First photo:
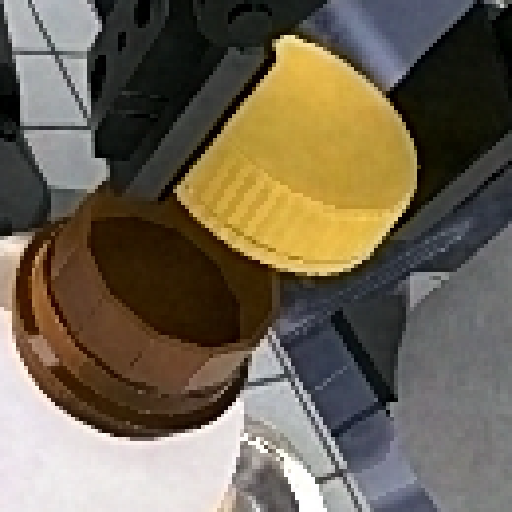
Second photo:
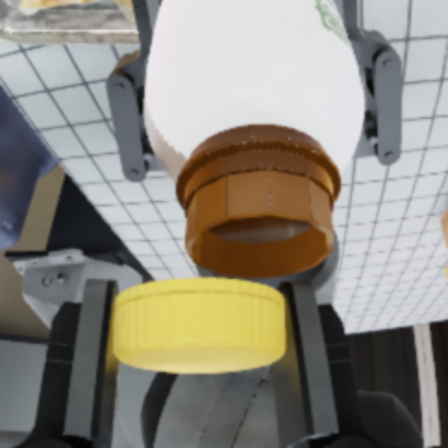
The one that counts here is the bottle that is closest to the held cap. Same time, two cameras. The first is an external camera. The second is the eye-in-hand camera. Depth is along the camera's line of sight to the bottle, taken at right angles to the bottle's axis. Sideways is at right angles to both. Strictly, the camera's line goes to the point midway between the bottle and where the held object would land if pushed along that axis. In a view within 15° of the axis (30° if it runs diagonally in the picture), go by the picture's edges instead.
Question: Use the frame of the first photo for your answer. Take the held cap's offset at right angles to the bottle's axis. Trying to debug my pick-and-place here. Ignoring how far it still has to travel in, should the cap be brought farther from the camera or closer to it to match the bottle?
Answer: Closer
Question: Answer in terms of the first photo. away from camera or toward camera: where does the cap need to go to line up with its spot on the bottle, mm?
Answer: toward camera, 16.8 mm
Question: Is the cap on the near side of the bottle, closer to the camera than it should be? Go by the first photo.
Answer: No
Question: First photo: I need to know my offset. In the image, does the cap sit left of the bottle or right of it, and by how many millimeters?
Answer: Right of it, 2.3 mm
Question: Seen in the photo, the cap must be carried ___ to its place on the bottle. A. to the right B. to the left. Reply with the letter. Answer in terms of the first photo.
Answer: B
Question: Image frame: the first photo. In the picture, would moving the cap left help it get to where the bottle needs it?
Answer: Yes
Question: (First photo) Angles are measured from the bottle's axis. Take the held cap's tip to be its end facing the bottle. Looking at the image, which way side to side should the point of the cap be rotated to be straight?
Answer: Left
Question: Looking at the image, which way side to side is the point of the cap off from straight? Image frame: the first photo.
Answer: Right
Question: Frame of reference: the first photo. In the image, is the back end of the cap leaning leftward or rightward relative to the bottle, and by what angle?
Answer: Leftward, 4°
